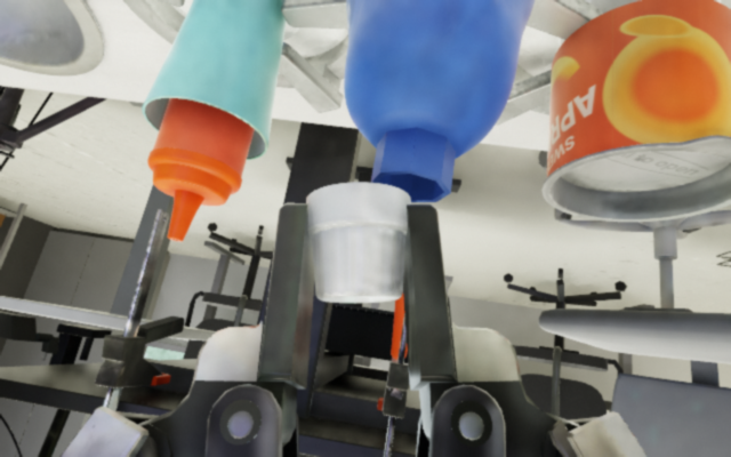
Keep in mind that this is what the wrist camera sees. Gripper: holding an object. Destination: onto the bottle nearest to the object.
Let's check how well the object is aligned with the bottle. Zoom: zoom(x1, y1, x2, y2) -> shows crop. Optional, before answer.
zoom(230, 60, 510, 340)
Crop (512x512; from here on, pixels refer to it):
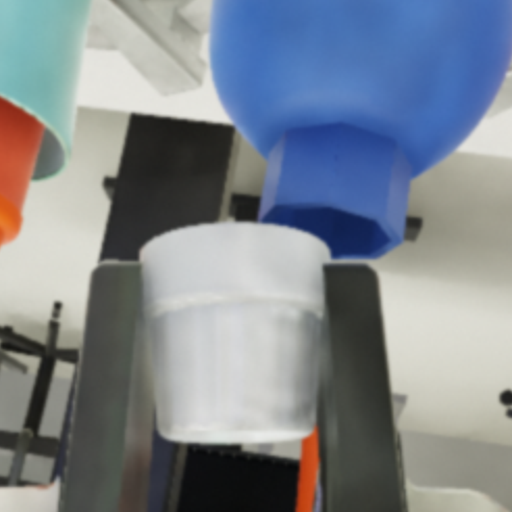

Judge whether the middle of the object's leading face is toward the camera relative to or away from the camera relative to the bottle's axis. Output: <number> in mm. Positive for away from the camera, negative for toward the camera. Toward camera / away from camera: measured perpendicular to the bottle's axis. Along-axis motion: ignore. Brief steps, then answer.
Leading end at [235, 254], bottle at [329, 234]
Gap along the axis ≈ 5.8 mm
Pushed straight on, it lands at [242, 214]
Its miss has a component of 6.1 px toward the camera
Scale that way ≈ 2.93 px/mm
Offset = 6.1 / 2.93 = 2.1 mm
Answer: -2.1

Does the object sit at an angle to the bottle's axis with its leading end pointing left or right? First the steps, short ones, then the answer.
Leading end at [235, 254]
20 mm back along its center line: [235, 408]
If it were straight, that would be at [207, 406]
The difference has a component of 27.8 px right
At about 8.11 px/mm, that's 27.8 / 8.11 = 3.4 mm
Its back end leans asin(3.4 / 20) = 10° that way, so its leading end points left
Answer: left
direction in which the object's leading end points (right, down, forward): [-0.01, -0.96, 0.26]
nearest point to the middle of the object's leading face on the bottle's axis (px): [323, 274]
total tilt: 10°
